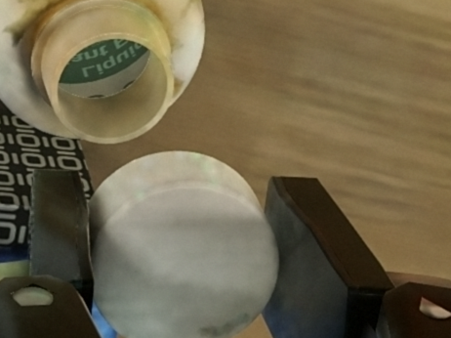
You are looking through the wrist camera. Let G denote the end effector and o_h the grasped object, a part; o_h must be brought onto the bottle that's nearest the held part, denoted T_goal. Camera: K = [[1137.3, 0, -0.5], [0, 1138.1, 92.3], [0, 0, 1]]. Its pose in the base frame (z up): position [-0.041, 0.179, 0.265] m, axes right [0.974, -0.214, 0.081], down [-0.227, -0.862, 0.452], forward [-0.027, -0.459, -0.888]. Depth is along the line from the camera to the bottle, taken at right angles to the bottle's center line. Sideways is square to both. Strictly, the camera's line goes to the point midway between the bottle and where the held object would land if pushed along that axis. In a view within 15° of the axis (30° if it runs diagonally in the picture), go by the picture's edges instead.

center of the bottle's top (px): [112, 90]
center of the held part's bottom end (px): [170, 236]
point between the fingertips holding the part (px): [167, 231]
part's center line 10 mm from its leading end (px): [182, 268]
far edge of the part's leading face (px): [199, 312]
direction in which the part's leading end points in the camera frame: [-0.02, -0.32, 0.95]
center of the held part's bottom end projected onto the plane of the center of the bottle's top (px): [129, 128]
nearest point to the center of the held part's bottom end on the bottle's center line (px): [150, 193]
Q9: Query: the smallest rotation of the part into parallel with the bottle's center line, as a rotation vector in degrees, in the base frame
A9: [9, 2, 0]
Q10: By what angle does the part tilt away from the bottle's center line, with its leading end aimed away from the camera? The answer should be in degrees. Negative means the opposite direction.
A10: 9
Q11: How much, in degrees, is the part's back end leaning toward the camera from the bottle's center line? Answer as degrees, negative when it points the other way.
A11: 9
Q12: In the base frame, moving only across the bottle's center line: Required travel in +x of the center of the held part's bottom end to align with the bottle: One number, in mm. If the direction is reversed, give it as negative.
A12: -1.7
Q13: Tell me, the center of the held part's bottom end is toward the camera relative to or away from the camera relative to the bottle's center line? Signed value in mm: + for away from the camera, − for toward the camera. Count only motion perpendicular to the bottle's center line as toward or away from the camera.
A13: 8.4
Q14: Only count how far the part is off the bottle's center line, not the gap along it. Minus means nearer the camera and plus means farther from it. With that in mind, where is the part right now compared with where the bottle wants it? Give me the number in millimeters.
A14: +8.4 mm
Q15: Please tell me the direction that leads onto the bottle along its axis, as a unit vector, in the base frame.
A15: [0.00, 0.00, -1.00]
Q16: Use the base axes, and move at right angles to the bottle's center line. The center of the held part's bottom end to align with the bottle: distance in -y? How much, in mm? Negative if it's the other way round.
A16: -8.2
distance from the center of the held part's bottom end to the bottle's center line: 8.4 mm
